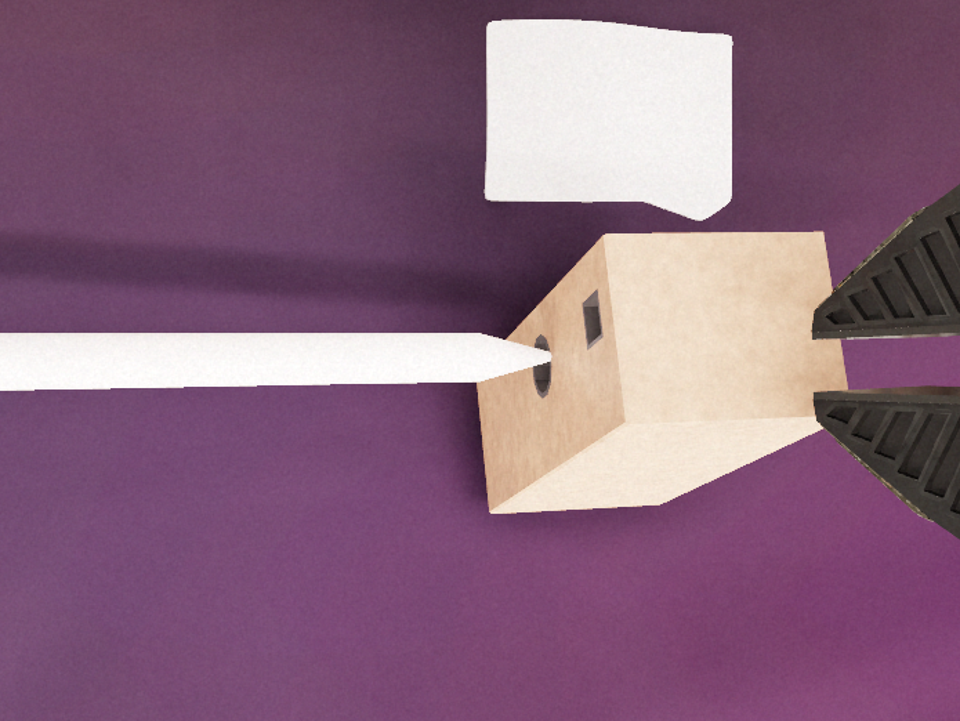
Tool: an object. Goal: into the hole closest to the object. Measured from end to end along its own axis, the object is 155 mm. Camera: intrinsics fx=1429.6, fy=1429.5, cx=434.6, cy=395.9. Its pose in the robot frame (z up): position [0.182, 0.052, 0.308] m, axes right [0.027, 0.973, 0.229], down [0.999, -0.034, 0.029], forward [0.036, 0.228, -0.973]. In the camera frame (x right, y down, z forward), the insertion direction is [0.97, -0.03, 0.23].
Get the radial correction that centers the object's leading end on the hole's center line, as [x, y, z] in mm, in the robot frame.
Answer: [1.8, 0.0, -6.4]

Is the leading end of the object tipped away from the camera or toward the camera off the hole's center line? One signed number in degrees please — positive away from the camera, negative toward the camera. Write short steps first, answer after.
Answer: If it were straight, the object would be seen about 72° from end-on
It's seen about 58° from end-on
Its tail end leans 72 - 58 = 14° toward the camera, so its leading end points away from the camera
Answer: 14

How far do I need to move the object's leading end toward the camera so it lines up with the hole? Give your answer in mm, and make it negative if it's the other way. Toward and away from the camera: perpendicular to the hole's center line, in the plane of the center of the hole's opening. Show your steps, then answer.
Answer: Leading end at (550, 356), hole at (541, 366)
Gap along the axis ≈ 0.3 mm
Pushed straight in, it lands at (552, 356)
Its miss has a component of 10.7 px toward the camera
Scale that way ≈ 1.65 px/mm
Offset = 10.7 / 1.65 = 6.5 mm
Answer: -6.5

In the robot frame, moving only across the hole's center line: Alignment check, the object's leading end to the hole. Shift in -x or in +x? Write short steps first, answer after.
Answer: Move down in the image ≈ 1.8 mm, along [1.00, 0.00, 0.01]
Move away from the camera ≈ 6.5 mm, along [0.01, 0.00, -1.00]
x: 1.8 × 1.0 + 6.5 × 0.01 = 1.9 mm
Answer: +x

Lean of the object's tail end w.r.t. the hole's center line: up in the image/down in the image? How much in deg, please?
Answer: Up, 1 degree

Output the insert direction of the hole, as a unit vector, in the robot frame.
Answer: [0.00, 1.00, 0.00]

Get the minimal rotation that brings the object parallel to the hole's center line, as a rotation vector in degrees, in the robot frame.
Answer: [14, 0, 1]

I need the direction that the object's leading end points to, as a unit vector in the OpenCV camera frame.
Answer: [0.89, -0.02, 0.46]

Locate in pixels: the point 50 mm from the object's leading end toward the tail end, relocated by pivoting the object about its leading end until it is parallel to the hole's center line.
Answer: (277, 364)

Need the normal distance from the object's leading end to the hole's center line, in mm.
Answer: 6.7 mm
